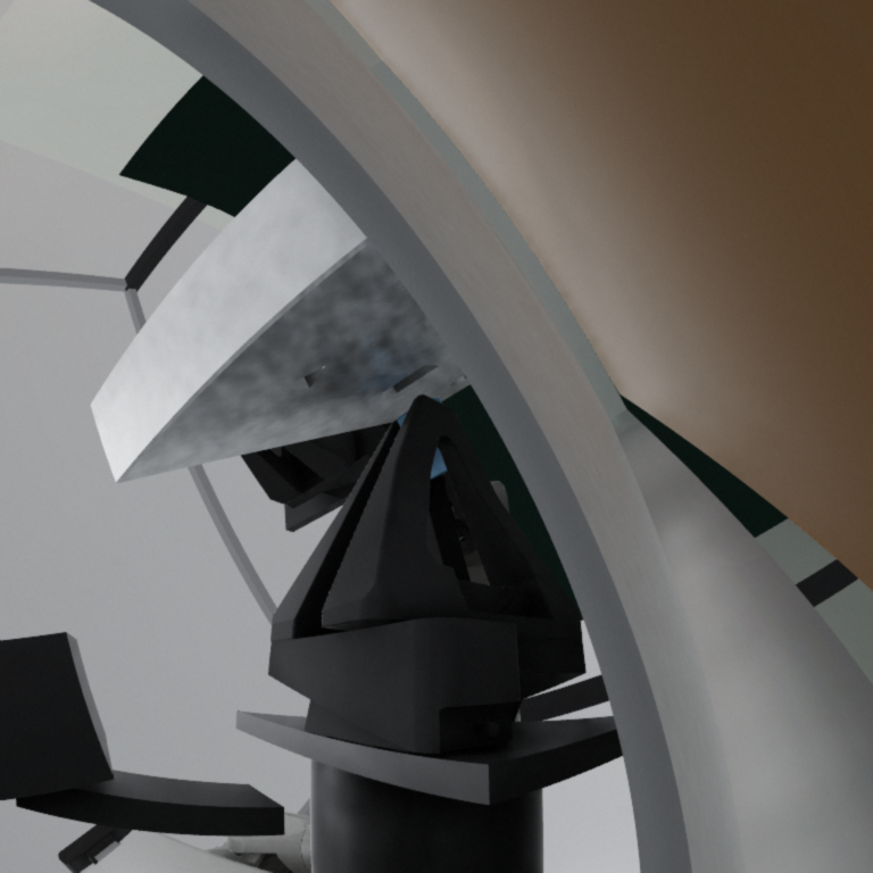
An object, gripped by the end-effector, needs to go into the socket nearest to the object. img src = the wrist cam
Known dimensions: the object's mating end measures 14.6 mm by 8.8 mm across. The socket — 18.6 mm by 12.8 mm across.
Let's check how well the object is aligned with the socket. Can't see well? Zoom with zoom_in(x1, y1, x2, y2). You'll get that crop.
zoom_in(340, 320, 480, 460)
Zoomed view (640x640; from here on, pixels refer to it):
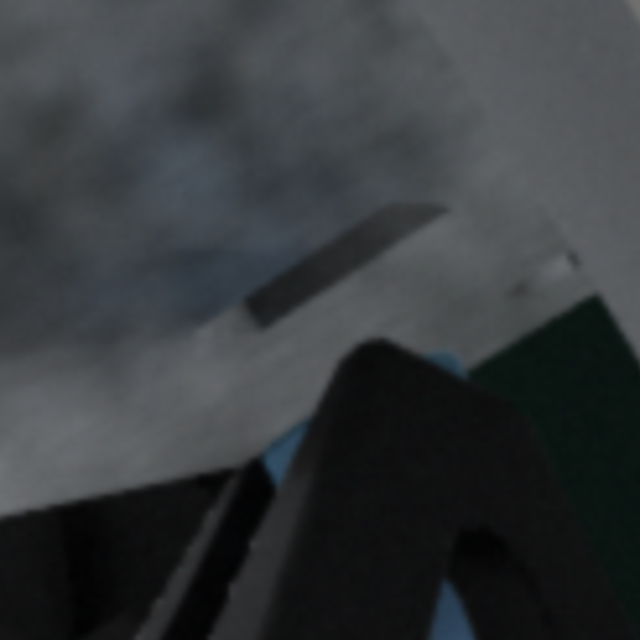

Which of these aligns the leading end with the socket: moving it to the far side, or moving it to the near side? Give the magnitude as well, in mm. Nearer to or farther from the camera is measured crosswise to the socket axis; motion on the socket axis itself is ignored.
0.6 mm to the near side

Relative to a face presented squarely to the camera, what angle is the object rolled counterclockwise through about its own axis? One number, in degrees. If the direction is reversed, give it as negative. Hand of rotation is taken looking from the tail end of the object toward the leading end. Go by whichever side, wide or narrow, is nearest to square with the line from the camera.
+30

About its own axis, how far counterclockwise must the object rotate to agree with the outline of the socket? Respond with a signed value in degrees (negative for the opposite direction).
-8

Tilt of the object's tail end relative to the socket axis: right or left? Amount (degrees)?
0°

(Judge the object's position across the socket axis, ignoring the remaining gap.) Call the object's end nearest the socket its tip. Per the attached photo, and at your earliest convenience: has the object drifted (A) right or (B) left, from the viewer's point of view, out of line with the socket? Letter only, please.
B

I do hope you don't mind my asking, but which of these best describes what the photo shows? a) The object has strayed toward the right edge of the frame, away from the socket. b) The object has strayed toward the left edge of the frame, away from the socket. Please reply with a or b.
b
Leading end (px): [349, 395]
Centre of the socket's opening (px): [322, 270]
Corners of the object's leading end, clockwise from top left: [247, 450], [392, 352], [450, 340], [309, 434]
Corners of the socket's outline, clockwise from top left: [185, 337], [391, 202], [454, 206], [260, 332]
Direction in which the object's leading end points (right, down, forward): [-0.48, -0.87, 0.08]
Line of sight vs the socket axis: 78°
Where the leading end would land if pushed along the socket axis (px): [291, 289]
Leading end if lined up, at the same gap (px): [380, 376]
